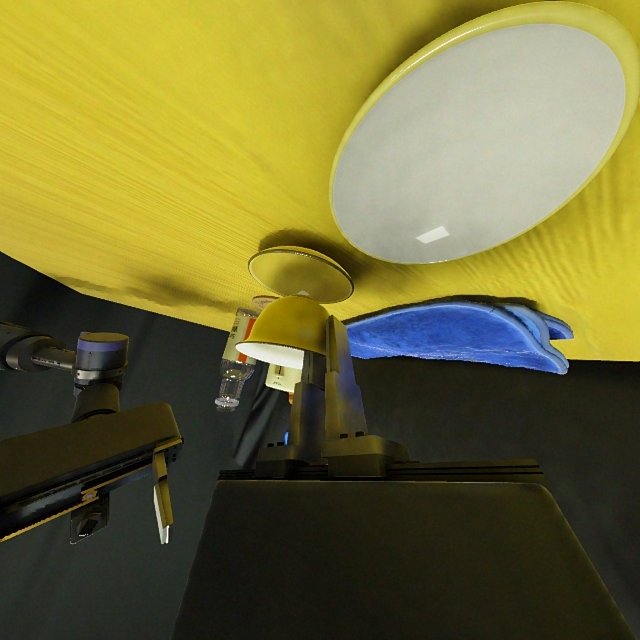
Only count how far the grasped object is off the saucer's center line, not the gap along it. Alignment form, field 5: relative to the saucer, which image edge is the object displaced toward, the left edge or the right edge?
Right edge

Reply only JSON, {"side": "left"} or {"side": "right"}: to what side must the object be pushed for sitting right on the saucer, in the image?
{"side": "left"}

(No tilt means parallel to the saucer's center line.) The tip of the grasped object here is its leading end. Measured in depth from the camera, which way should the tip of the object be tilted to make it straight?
Toward the camera

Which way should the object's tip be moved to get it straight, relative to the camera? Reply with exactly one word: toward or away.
toward

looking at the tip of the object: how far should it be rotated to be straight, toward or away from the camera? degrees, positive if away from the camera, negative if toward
-8°

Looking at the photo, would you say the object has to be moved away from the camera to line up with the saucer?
No
